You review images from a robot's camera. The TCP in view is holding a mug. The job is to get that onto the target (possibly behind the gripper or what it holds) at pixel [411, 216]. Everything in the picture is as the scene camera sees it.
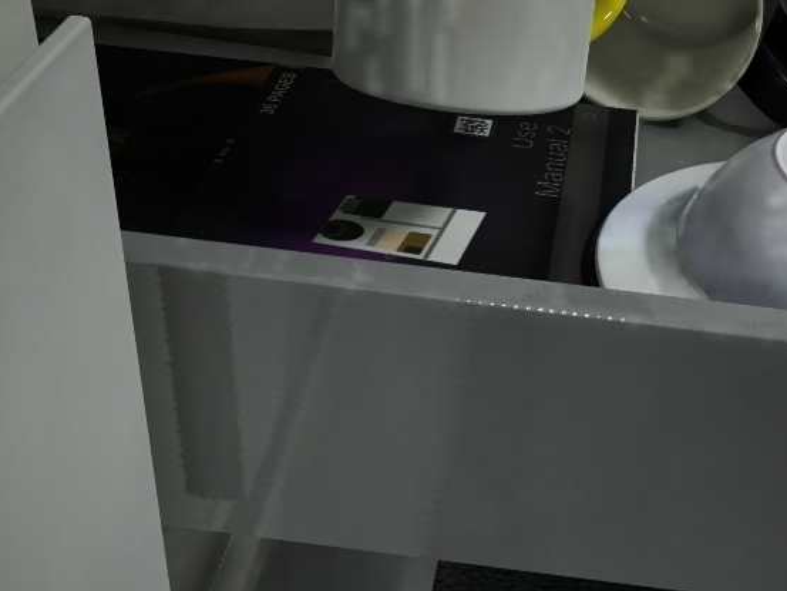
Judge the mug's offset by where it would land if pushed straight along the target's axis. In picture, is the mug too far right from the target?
Yes
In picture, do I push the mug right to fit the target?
No
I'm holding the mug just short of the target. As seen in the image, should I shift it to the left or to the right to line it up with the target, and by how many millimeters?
To the left, 14 mm
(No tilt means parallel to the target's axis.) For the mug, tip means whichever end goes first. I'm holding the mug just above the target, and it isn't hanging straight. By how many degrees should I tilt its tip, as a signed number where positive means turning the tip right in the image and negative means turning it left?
2°
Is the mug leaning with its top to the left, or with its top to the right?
Top to the right
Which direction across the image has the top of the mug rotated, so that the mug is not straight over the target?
Right
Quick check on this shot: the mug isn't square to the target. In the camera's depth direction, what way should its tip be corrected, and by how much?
Away from the camera, 12°
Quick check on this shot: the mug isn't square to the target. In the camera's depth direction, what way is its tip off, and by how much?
Toward the camera, 12°
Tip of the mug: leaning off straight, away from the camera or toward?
Toward
